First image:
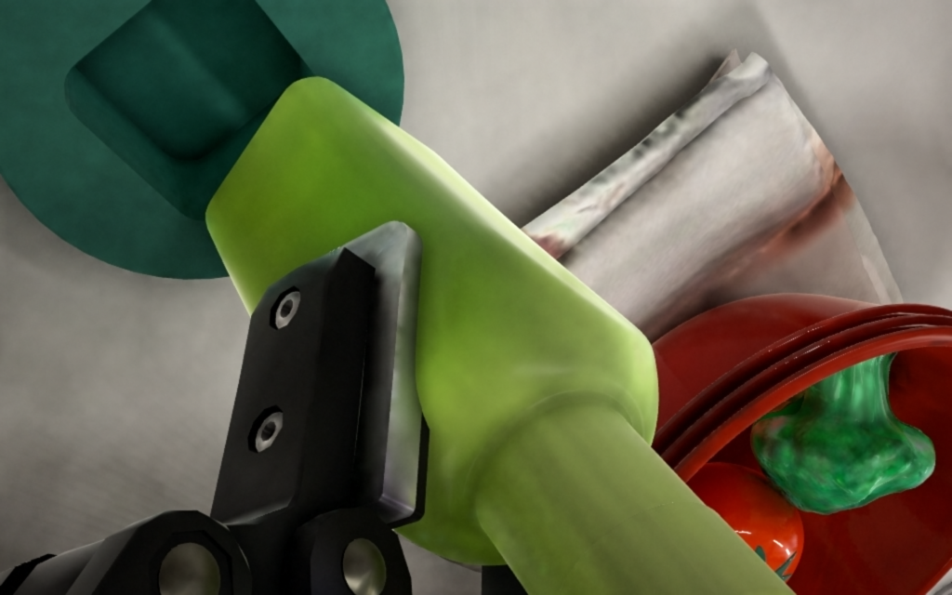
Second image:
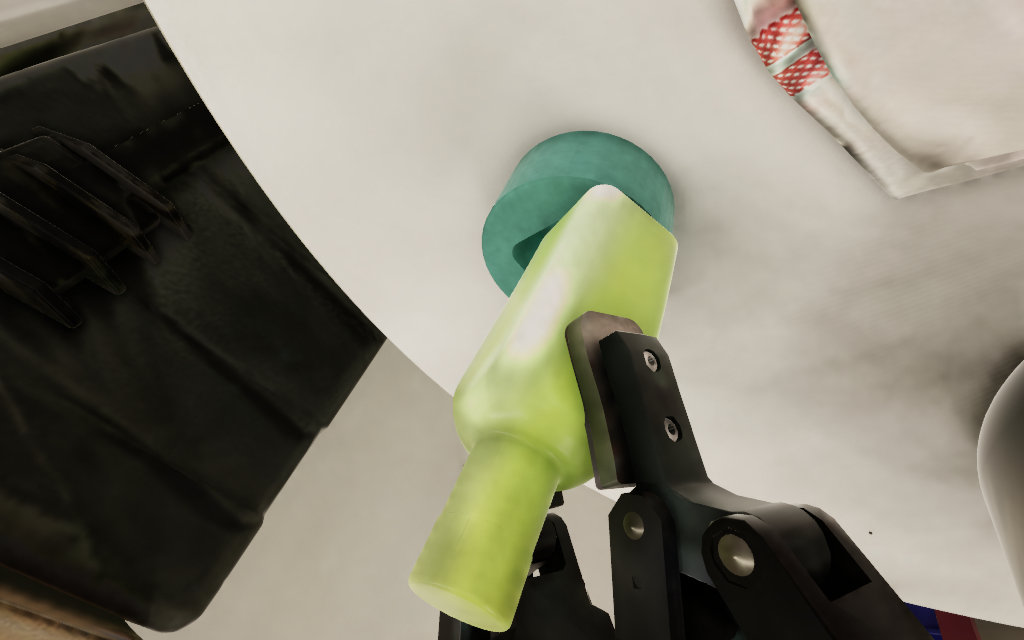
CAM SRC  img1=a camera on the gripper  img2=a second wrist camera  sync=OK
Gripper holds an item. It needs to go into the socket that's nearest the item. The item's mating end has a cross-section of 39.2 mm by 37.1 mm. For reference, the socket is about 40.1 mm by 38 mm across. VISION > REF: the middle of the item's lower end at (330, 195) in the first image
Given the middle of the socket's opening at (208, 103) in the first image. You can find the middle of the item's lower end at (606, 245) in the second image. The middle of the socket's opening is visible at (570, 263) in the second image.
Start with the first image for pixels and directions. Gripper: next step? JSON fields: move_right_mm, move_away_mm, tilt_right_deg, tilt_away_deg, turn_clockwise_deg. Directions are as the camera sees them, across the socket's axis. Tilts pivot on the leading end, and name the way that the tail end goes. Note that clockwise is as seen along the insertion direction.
{"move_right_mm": -12.7, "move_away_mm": -21.8, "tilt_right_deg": -3, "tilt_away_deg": 2, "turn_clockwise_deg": 16}

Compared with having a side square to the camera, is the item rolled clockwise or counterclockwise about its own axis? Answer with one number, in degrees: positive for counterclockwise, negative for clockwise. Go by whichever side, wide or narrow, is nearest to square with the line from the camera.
+20

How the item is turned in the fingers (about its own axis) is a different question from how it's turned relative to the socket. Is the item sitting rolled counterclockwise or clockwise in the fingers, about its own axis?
counterclockwise
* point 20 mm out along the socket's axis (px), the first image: (226, 146)
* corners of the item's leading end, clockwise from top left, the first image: (302, 59), (458, 166), (354, 310), (189, 227)
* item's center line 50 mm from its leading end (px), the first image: (426, 322)
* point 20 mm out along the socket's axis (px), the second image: (559, 295)
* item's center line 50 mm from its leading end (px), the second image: (569, 344)
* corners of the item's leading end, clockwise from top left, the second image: (603, 173), (687, 245), (609, 303), (535, 245)
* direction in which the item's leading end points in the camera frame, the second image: [0.35, -0.66, 0.66]
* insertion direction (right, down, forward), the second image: [0.29, -0.70, 0.65]
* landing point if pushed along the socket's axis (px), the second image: (611, 225)
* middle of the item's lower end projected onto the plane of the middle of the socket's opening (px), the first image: (315, 169)

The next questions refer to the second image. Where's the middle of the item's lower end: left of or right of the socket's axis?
right
